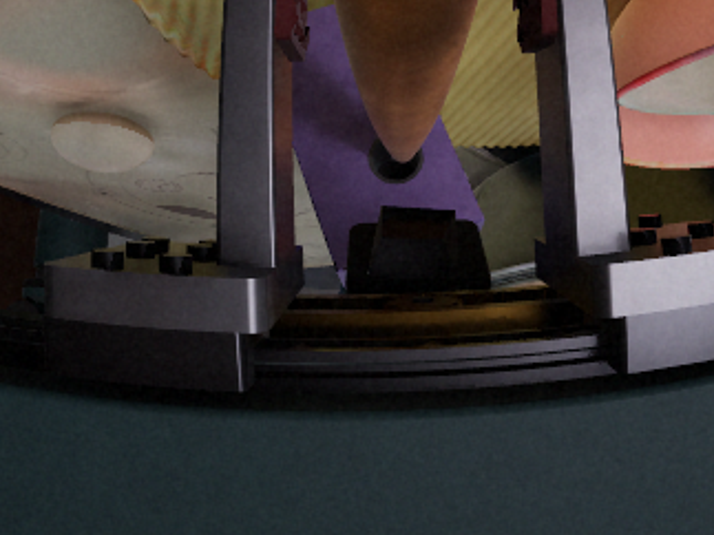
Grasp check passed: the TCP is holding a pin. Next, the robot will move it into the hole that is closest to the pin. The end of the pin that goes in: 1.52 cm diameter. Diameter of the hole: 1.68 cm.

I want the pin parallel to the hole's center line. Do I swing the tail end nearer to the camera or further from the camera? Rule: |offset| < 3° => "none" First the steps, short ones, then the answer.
Leading end at (402, 151)
50 mm back along its center line: (403, 109)
If it were straight, that would be at (402, 96)
The difference has a component of 12.5 px nearer to the camera
At about 3.22 px/mm, that's 12.5 / 3.22 = 3.9 mm
Its tail end leans asin(3.9 / 50) = 4° that way, so its leading end points further from the camera
Answer: further
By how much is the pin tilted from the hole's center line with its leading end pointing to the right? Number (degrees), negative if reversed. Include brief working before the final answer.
Leading end at (402, 151)
50 mm back along its center line: (403, 109)
If it were straight, that would be at (402, 96)
The difference has a component of 1.0 px to the right
At about 3.5 px/mm, that's 1.0 / 3.5 = 0.3 mm
Its tail end leans asin(0.3 / 50) = 0° that way
Answer: 0
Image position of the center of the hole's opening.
(395, 157)
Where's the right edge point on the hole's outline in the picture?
(419, 157)
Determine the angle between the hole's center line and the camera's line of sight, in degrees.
18°
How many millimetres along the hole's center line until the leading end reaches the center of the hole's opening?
Unclear from this far: about 0 to 18 mm. A closer look would help.
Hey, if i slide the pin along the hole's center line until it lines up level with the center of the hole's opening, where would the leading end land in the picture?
(402, 160)
